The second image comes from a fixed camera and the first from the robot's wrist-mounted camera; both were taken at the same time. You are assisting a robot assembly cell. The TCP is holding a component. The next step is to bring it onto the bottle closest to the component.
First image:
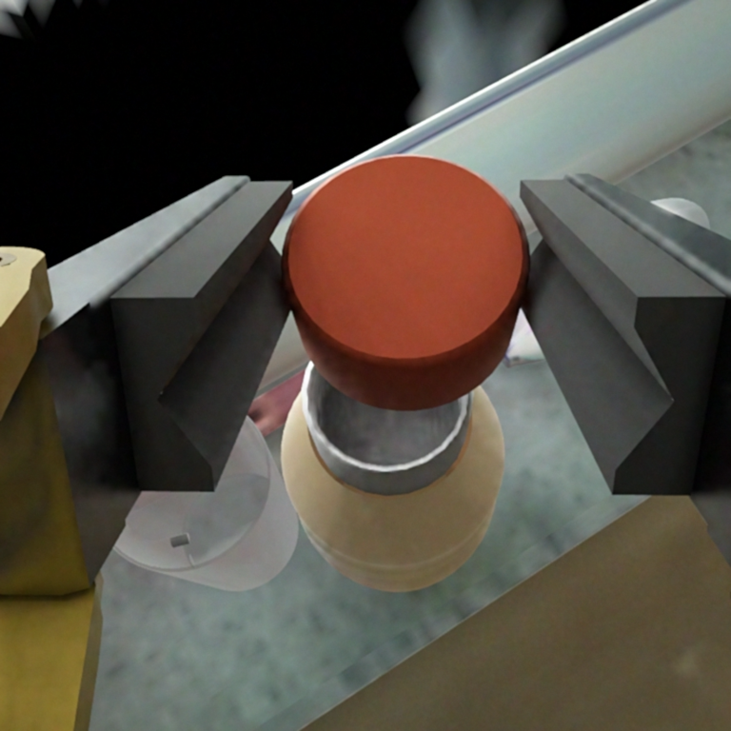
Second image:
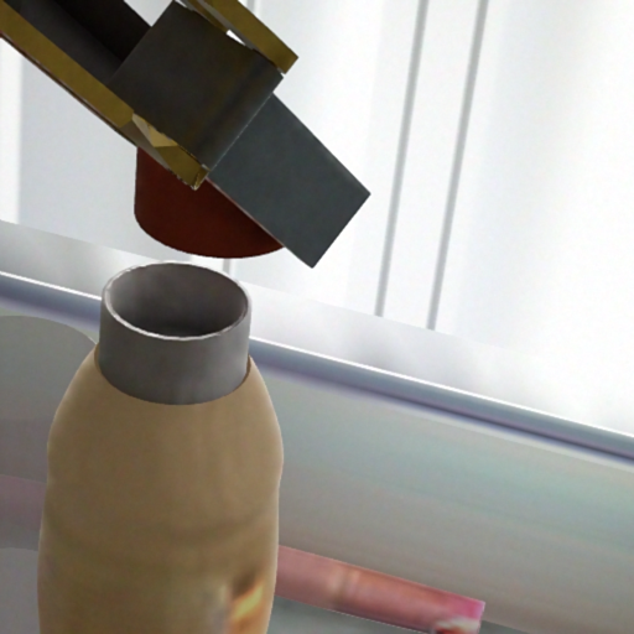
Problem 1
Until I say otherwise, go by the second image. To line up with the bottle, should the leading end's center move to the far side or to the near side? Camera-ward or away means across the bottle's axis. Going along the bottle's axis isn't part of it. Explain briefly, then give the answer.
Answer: The second image: leading end at [220, 213], bottle at [177, 299]
The first image: leading end at [405, 307], bottle at [386, 391]
Let g be the gap along the axis, d the offset away from the second image's camera, and s the offset to the right in the second image
s ≈ 8.3 mm
In the second image it looks 20.6 mm out along the axis: 0.84 g + 0.55 d - 0.01 s = 20.6
In the first image it looks 4.5 mm across the axis (right is positive): -0.72 d + 0.69 s = 4.5
Solving: g = 23.5 mm, d = 1.7 mm
So: near side
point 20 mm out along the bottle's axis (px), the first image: [384, 353]
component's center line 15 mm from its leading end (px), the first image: [404, 266]
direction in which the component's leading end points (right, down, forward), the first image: [0.06, 0.38, 0.92]
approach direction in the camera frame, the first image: [0.05, 0.38, 0.92]
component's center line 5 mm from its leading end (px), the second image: [221, 195]
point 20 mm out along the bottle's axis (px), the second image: [182, 227]
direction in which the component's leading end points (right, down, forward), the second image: [-0.09, 0.84, 0.54]
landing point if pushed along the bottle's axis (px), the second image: [212, 298]
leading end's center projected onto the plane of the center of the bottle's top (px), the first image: [405, 357]
